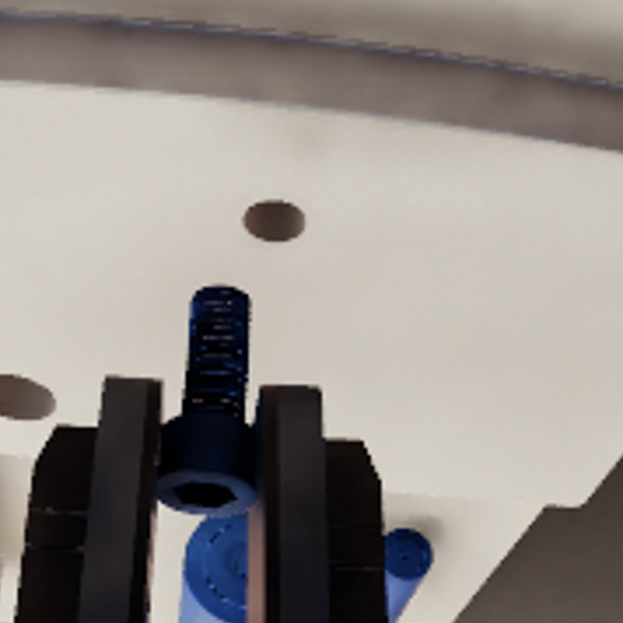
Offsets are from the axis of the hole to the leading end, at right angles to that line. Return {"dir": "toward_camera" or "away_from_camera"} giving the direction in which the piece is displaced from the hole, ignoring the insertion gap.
{"dir": "toward_camera"}
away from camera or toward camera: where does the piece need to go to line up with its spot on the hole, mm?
away from camera, 4.5 mm
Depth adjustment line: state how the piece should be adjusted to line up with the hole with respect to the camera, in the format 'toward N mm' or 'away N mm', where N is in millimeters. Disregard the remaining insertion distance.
away 4.5 mm
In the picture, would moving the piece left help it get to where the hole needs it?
No
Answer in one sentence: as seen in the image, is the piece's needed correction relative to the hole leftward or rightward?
Its needed correction is rightward.
